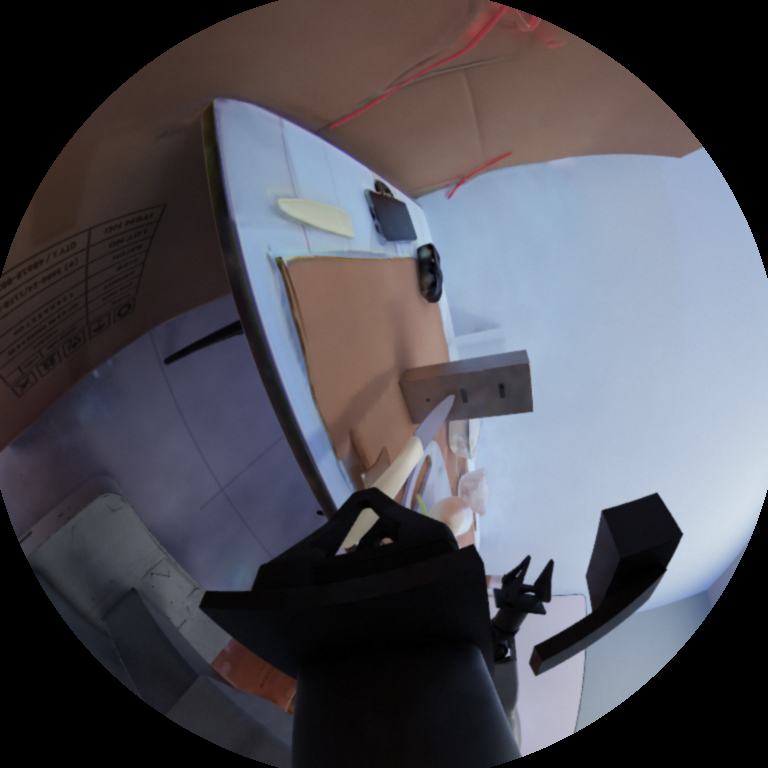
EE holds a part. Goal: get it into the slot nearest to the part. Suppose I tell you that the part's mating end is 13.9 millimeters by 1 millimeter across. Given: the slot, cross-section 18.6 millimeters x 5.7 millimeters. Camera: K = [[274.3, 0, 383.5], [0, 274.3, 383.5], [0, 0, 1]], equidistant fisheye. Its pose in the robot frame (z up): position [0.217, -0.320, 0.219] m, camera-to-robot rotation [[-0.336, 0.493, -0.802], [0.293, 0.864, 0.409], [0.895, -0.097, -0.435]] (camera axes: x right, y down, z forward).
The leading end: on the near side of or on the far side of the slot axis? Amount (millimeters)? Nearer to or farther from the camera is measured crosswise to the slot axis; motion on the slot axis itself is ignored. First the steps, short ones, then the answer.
Leading end at (454, 395), slot at (464, 395)
Gap along the axis ≈ 8.4 mm
Pushed straight in, it lands at (455, 391)
Its miss has a component of 2.5 px to the near side
Scale that way ≈ 0.78 px/mm
Offset = 2.5 / 0.78 = 3.2 mm
=> near side, 3.2 mm

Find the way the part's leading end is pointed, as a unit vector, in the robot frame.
[-0.98, 0.18, 0.13]

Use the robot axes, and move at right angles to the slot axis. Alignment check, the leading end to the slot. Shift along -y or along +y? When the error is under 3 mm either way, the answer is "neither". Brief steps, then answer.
Move right ≈ 10.4 mm, along [0.00, 0.33, 0.94]
Move to the far side ≈ 3.2 mm, along [0.00, 0.94, -0.33]
y: 10.4 × 0.33 + 3.2 × 0.94 = 6.4 mm
=> +y

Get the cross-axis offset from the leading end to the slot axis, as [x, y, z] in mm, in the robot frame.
[0.0, 6.5, 8.7]

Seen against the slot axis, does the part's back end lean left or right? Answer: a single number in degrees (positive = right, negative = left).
-10

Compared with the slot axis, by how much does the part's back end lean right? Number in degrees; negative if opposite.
-10

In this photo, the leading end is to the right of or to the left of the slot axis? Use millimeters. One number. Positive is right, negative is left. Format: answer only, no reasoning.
-10.4

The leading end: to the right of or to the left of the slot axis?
left

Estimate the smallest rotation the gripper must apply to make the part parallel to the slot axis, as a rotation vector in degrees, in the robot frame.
[0, -7, 10]

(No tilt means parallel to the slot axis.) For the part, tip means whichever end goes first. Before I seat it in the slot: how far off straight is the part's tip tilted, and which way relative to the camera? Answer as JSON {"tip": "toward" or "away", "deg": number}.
{"tip": "away", "deg": 7}

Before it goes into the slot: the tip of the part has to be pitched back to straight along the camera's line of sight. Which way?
Toward the lens

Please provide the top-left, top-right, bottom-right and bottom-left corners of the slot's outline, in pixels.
(459, 388), (464, 388), (468, 402), (463, 403)

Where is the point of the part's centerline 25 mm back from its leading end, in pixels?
(447, 405)

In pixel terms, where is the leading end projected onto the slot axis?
(463, 400)
